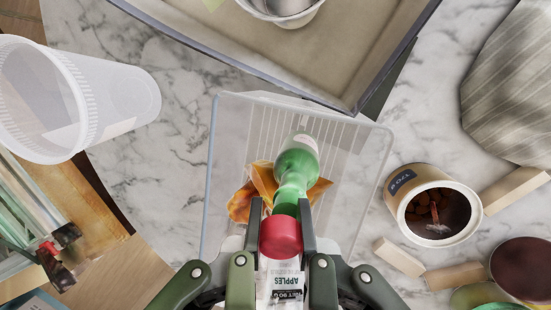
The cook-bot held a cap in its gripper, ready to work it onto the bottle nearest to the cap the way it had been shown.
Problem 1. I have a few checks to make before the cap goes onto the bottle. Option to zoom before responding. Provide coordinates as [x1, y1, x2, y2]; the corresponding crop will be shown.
[240, 170, 340, 270]
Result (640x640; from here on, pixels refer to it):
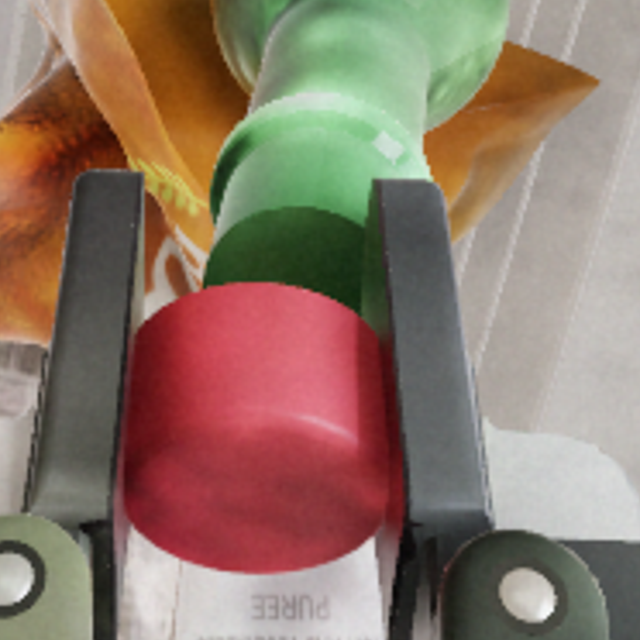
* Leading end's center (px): [255, 366]
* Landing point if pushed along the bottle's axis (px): [275, 276]
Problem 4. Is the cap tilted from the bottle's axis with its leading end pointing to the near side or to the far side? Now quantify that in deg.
Near side, 17 degrees
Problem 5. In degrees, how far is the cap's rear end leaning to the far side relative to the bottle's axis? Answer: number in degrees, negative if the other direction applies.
17
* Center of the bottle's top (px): [303, 297]
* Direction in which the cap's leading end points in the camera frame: [0.03, -0.58, 0.81]
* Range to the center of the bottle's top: 15.6 cm
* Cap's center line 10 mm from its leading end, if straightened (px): [240, 435]
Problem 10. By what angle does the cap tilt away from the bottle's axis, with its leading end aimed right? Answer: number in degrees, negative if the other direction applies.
-9
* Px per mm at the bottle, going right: 9.8
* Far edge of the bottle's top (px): [285, 382]
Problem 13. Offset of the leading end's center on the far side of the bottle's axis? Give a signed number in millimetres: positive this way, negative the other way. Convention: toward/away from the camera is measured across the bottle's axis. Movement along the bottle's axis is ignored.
-1.7
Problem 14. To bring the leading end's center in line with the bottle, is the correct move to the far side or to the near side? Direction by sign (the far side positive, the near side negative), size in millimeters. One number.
1.7
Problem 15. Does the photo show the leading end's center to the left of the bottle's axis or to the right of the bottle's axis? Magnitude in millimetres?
Left, 3.2 mm
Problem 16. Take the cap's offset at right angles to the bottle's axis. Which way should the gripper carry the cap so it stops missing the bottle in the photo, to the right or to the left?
It should carry it to the right.
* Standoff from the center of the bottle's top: 15.3 mm
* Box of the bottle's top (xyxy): [202, 206, 406, 385]
